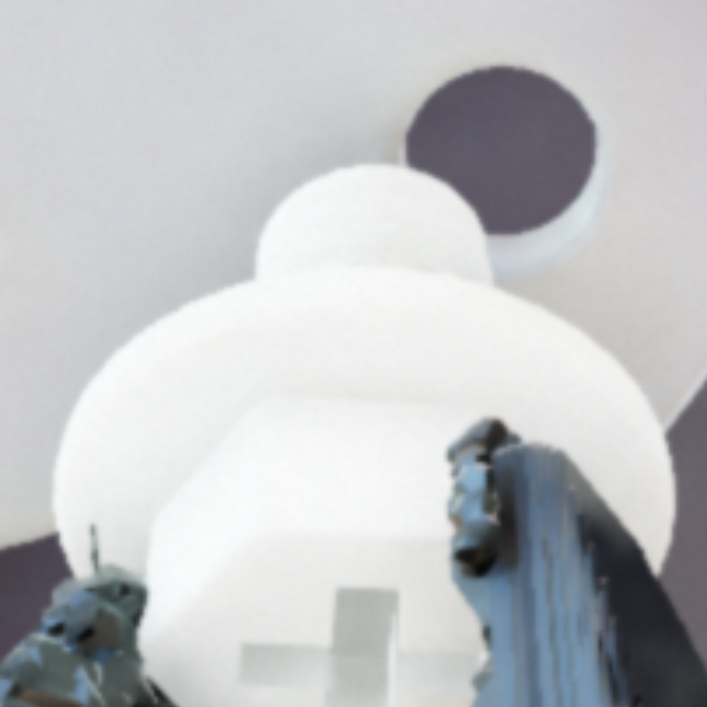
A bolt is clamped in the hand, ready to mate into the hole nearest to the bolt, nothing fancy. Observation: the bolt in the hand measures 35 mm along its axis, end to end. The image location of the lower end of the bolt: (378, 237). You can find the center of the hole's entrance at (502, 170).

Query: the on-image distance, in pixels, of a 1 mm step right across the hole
13.3
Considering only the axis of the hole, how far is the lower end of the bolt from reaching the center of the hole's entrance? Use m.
Unclear from nearly end-on: probably 0.0120 to 0.0260 m. A side view would settle it.
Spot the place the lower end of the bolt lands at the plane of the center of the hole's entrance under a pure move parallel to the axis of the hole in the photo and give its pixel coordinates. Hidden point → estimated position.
(394, 171)
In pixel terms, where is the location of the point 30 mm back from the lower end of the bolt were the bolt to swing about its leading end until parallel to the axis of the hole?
(338, 402)
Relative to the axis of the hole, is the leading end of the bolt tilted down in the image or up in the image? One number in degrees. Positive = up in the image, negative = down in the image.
+22
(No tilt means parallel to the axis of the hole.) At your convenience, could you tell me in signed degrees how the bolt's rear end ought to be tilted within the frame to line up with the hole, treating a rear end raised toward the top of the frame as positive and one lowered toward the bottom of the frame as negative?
+22°
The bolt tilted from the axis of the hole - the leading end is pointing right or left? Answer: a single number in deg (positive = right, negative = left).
-2
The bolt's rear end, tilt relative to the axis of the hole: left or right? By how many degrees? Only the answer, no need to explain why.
Right, 2 degrees
